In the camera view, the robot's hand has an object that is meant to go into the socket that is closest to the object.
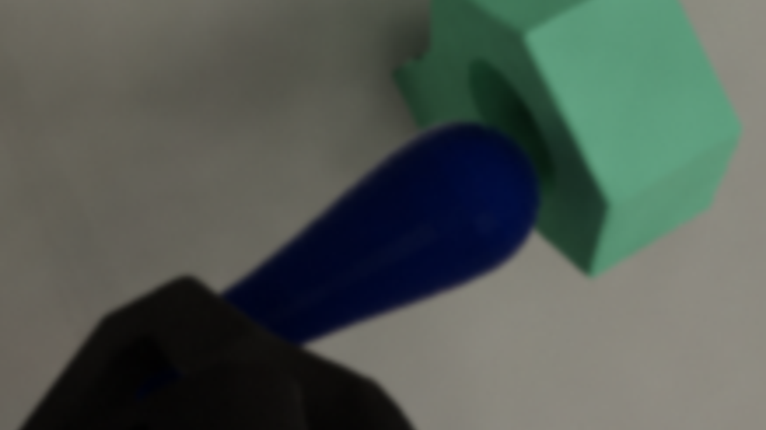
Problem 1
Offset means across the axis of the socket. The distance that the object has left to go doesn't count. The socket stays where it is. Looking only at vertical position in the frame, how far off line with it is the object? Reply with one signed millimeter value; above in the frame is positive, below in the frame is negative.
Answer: -4.9 mm
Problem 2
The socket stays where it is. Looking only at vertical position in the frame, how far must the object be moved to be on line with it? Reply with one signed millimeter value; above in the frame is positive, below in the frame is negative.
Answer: +4.9 mm
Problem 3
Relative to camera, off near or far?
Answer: Near
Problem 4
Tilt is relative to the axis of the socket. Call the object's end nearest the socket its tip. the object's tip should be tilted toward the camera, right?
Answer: no
